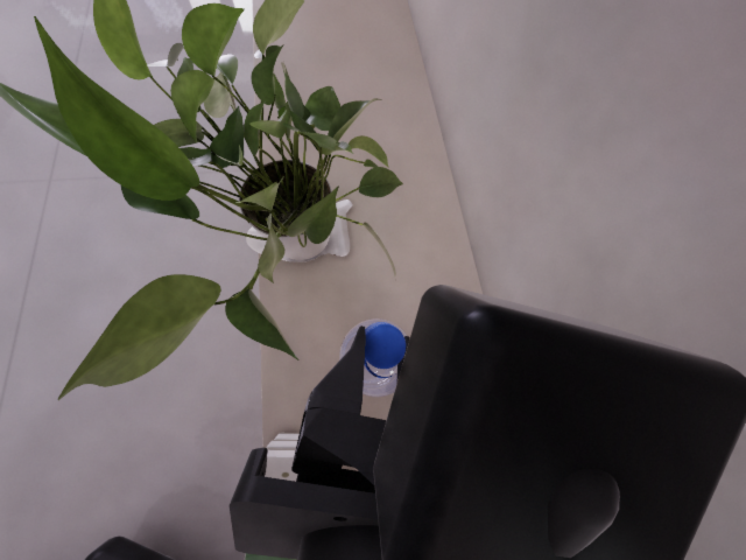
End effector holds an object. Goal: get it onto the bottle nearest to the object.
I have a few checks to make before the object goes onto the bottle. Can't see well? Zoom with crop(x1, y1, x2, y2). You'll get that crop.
crop(310, 280, 430, 400)
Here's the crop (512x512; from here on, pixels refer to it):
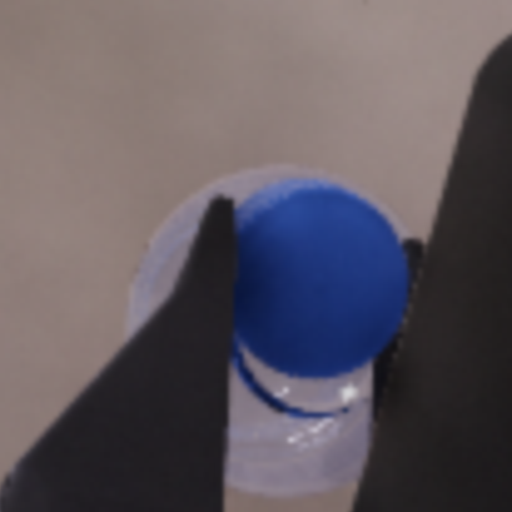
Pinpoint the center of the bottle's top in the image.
[321, 329]
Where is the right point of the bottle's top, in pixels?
[398, 329]
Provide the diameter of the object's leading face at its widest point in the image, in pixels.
189 px
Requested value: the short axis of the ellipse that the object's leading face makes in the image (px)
180 px
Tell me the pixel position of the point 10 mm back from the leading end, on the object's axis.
[315, 280]
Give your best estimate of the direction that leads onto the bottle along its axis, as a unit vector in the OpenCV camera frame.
[-0.10, 0.27, 0.96]
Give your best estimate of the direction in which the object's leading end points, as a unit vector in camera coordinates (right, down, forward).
[-0.16, 0.11, 0.98]
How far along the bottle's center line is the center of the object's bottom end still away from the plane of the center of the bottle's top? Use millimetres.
Hard to tell from nearly end-on: probably 0 to 17 mm. A side view would settle it.
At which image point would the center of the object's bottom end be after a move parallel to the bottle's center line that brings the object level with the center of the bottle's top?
[297, 273]
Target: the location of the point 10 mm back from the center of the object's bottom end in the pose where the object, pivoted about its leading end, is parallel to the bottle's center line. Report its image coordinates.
[311, 269]
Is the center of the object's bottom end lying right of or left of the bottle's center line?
Left
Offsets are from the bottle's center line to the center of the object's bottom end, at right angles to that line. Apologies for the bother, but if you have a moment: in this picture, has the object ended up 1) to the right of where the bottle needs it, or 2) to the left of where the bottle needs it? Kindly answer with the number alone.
2
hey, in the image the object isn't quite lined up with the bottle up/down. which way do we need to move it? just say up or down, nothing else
down
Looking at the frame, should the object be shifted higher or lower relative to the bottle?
Lower
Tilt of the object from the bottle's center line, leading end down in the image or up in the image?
Up
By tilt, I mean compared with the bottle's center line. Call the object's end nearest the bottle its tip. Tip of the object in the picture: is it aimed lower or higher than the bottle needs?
higher
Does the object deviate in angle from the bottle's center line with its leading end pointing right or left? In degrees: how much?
Left, 3°
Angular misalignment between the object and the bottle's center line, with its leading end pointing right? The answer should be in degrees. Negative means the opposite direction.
-3
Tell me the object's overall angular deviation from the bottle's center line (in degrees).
10°
